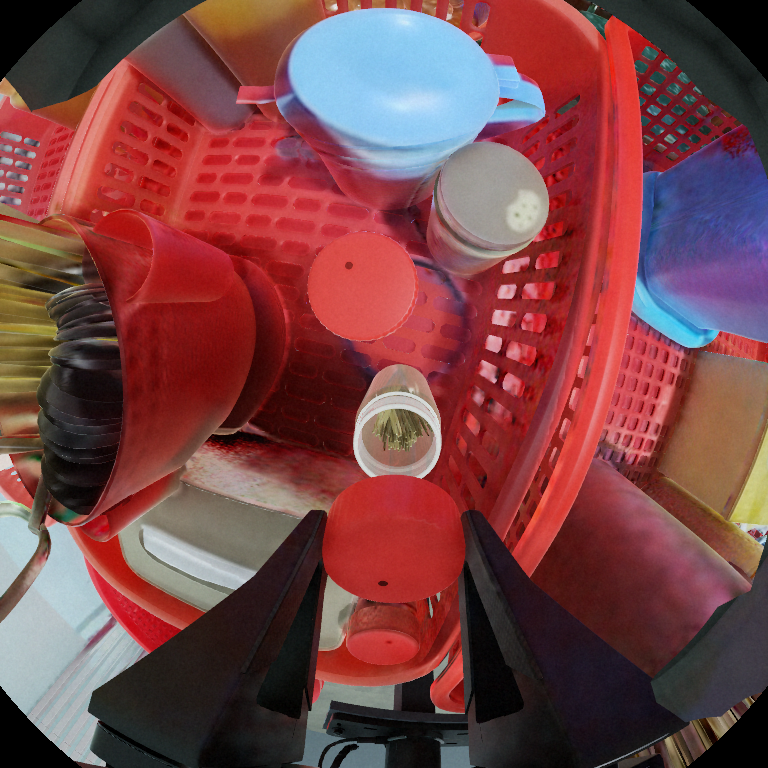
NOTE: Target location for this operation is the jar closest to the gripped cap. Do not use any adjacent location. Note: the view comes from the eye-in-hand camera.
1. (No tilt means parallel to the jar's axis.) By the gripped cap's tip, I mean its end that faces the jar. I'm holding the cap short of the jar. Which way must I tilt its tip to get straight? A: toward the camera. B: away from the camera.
B
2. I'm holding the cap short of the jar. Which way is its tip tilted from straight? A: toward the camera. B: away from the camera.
A
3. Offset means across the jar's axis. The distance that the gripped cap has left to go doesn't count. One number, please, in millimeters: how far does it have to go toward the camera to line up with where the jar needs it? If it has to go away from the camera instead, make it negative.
+15.7 mm
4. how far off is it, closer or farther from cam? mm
farther, 15.7 mm
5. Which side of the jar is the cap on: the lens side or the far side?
the far side
